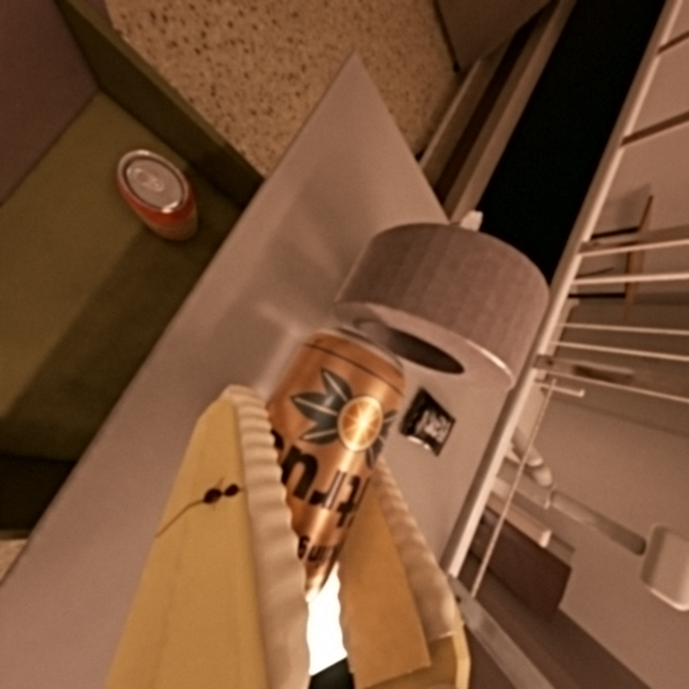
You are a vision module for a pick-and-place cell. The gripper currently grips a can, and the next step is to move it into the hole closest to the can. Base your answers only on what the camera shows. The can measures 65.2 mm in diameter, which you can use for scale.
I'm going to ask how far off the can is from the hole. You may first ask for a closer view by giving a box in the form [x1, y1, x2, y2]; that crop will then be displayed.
[210, 200, 560, 550]
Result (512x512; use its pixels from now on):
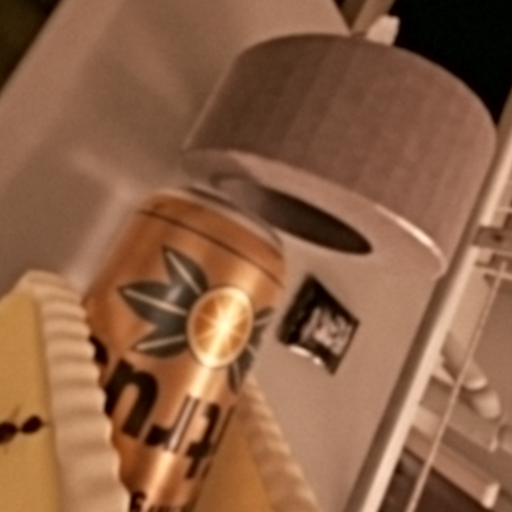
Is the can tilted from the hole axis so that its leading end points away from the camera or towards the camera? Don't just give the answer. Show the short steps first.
If it were straight, the can would be seen about 82° from end-on
It's seen about 74° from end-on
Its tail end leans 82 - 74 = 8° towards the camera, so its leading end points away from the camera
Final answer: away
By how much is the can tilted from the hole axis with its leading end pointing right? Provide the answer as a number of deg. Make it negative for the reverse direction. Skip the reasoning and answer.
-1
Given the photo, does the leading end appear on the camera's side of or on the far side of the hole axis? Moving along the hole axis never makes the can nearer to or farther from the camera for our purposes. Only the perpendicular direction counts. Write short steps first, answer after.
Leading end at (221,220), hole at (288,219)
Gap along the axis ≈ 14.1 mm
Pushed straight in, it lands at (237,190)
Its miss has a component of 4.1 px towards the camera
Scale that way ≈ 0.57 px/mm
Offset = 4.1 / 0.57 = 7.2 mm
Final answer: camera's side
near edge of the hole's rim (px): (308,202)
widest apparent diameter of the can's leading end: 133 px
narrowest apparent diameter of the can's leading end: 38 px
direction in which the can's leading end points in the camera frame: [0.46, -0.85, 0.27]
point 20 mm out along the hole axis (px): (268,261)
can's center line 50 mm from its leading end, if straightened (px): (163,332)
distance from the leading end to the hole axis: 25.5 mm
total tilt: 9°
